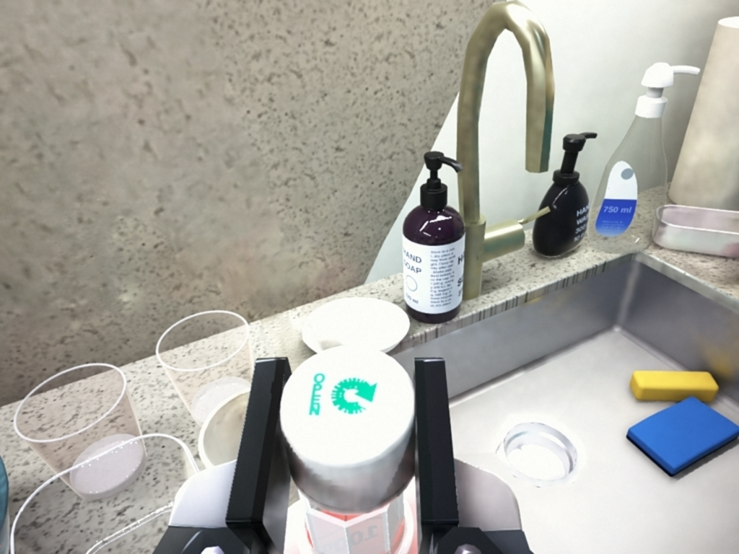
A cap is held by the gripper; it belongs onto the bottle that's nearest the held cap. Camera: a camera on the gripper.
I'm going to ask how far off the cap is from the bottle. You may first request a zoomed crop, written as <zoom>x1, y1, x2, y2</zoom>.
<zoom>200, 254, 500, 554</zoom>
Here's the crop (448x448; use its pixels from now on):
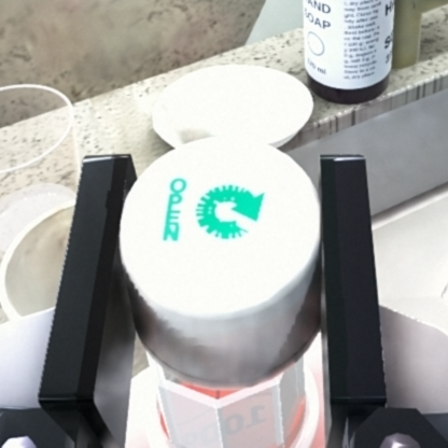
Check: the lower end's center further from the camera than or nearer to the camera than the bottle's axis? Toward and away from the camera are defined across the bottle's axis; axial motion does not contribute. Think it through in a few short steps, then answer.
Lower end at (229, 289), bottle at (222, 331)
Gap along the axis ≈ 8.3 mm
Pushed straight on, it lands at (233, 320)
Its miss has a component of 8.9 px further from the camera
Scale that way ≈ 5.08 px/mm
Offset = 8.9 / 5.08 = 1.8 mm
Answer: Further
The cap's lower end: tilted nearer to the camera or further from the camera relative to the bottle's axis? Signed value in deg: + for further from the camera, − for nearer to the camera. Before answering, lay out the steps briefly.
Lower end at (229, 289)
20 mm back along its center line: (222, 229)
If it were straight, that would be at (219, 205)
The difference has a component of 21.5 px nearer to the camera
At about 5.03 px/mm, that's 21.5 / 5.03 = 4.3 mm
Its top leans asin(4.3 / 20) = 12° that way, so its lower end points further from the camera
Answer: +12
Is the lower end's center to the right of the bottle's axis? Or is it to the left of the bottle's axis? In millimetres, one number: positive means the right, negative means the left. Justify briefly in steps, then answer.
Lower end at (229, 289), bottle at (222, 331)
Gap along the axis ≈ 8.3 mm
Pushed straight on, it lands at (233, 320)
Its miss has a component of 12.8 px to the right
Scale that way ≈ 5.84 px/mm
Offset = 12.8 / 5.84 = 2.2 mm
Answer: +2.2
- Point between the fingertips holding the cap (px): (228, 185)
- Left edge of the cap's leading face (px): (131, 305)
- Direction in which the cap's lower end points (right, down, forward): [0.03, 0.69, 0.72]
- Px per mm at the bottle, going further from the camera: 5.1
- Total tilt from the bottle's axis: 12 degrees
